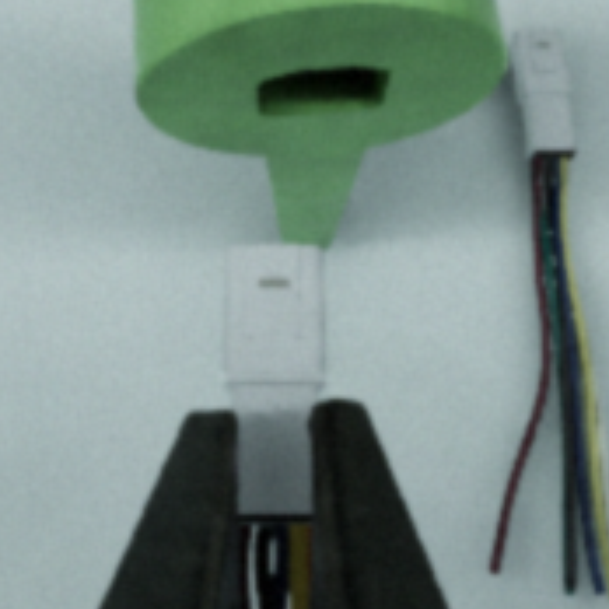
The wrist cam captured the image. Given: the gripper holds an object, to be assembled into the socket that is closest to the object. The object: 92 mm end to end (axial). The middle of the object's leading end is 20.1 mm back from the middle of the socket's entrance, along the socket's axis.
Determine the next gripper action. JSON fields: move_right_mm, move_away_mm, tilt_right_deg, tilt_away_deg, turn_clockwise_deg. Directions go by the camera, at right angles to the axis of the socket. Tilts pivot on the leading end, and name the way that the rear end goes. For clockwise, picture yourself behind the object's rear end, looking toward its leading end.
{"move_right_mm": 7.5, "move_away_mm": 3.4, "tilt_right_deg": 7, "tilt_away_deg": 1, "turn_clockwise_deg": 0}
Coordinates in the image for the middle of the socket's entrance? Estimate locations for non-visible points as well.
(322, 92)
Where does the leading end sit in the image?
(274, 252)
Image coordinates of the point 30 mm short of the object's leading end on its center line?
(262, 559)
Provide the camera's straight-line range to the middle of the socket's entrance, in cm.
12.3 cm
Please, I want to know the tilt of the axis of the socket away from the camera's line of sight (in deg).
67 degrees
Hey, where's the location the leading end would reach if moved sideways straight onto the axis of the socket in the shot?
(341, 252)
